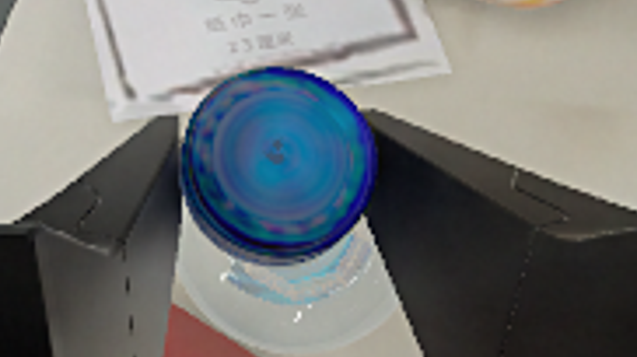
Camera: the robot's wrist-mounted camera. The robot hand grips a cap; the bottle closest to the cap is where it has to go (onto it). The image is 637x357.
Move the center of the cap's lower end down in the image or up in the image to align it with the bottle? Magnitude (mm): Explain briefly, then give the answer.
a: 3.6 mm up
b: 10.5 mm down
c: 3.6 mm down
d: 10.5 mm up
Leading end at (269, 175), bottle at (301, 230)
Gap along the axis ≈ 9.6 mm
Pushed straight on, it lands at (268, 176)
Its miss has a component of 53.8 px up in the image
Scale that way ≈ 5.12 px/mm
Offset = 53.8 / 5.12 = 10.5 mm
Answer: b

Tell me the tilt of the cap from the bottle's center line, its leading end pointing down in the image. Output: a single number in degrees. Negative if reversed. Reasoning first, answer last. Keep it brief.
Leading end at (269, 175)
10 mm back along its center line: (276, 162)
If it were straight, that would be at (269, 175)
The difference has a component of 12.8 px up in the image
At about 6.03 px/mm, that's 12.8 / 6.03 = 2.1 mm
Its tail end leans asin(2.1 / 10) = 12° that way, so its leading end points down in the image
Answer: 12

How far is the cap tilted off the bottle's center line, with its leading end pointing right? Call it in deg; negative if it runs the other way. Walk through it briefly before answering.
Leading end at (269, 175)
10 mm back along its center line: (276, 162)
If it were straight, that would be at (269, 175)
The difference has a component of 6.6 px right
At about 6.04 px/mm, that's 6.6 / 6.04 = 1.1 mm
Its tail end leans asin(1.1 / 10) = 6° that way, so its leading end points left
Answer: -6
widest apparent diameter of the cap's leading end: 179 px
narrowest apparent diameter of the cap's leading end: 170 px
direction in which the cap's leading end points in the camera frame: [0.01, 0.34, 0.94]
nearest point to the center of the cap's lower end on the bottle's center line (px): (305, 234)
